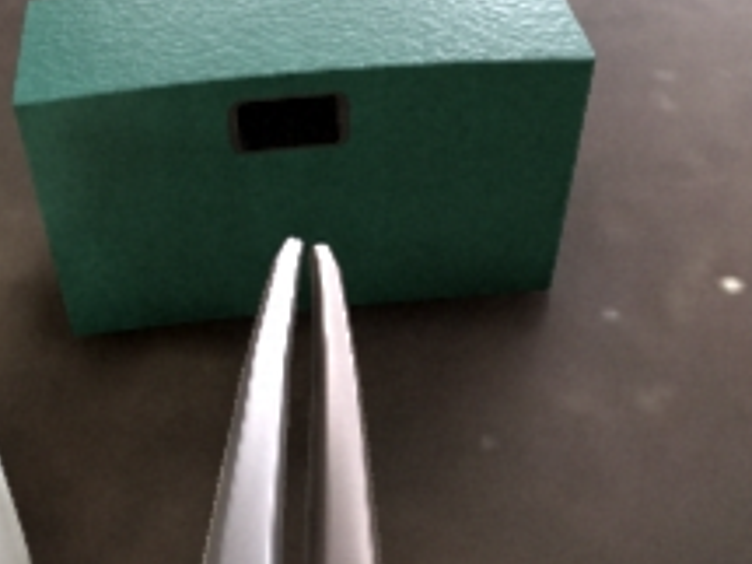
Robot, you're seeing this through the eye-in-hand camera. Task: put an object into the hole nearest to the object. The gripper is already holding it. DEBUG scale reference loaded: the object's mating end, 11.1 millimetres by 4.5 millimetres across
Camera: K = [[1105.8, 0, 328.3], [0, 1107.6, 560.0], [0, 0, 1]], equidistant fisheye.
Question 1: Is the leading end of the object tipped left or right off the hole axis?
Right
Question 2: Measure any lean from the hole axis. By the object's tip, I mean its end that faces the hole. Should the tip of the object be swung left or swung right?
It should be swung left.
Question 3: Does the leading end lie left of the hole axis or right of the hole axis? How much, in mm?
Left, 0.5 mm
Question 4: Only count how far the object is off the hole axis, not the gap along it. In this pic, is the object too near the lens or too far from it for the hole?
Too near
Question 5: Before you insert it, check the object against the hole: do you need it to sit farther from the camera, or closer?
Farther
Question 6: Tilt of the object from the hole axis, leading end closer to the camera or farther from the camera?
Farther
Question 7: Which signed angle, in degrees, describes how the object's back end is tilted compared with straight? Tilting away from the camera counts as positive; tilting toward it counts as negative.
-10.3°
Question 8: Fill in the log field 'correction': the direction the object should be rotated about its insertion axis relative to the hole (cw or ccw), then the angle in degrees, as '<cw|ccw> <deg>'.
ccw 14.0
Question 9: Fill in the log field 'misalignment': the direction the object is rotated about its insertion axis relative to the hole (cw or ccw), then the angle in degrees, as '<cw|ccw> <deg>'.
cw 14.0
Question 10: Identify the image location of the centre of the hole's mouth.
[289, 123]
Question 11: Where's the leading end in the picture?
[306, 249]
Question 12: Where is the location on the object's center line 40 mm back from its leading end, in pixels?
[297, 485]
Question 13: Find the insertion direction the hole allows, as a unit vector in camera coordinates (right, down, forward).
[-0.12, -0.85, 0.51]
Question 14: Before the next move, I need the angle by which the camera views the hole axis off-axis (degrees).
37.0°
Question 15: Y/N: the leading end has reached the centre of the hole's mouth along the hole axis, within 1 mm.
No
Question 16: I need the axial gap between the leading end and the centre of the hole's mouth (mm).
29.5 mm
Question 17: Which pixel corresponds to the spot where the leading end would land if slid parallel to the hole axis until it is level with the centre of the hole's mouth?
[283, 108]
